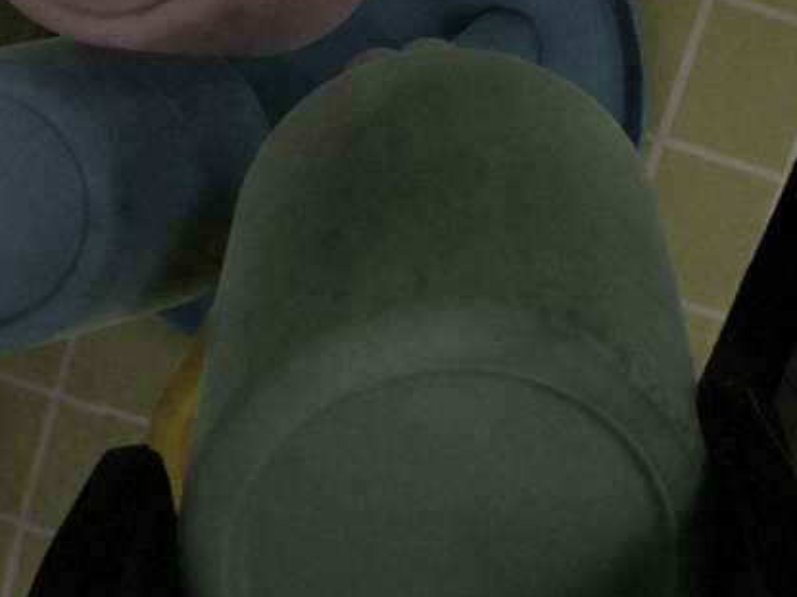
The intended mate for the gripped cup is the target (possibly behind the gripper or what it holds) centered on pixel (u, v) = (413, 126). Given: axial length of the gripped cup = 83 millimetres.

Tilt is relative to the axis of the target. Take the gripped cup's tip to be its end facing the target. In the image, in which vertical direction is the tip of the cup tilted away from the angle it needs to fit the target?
Up
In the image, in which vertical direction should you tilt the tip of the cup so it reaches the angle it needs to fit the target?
Down
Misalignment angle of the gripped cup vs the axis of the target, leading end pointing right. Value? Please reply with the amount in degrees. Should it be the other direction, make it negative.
-8
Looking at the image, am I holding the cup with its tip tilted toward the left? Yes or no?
Yes
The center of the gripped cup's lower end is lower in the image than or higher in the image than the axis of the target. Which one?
lower
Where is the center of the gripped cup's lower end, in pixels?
x=450, y=257
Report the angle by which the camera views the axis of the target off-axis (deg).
13 degrees
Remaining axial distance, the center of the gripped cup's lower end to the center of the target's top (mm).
Can't tell exactly when looking along the axis: roughly 0 to 16 mm. A side view would settle it.
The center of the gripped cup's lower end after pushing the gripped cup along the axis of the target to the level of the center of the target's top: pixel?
x=459, y=240
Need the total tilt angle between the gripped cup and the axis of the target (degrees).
10 degrees
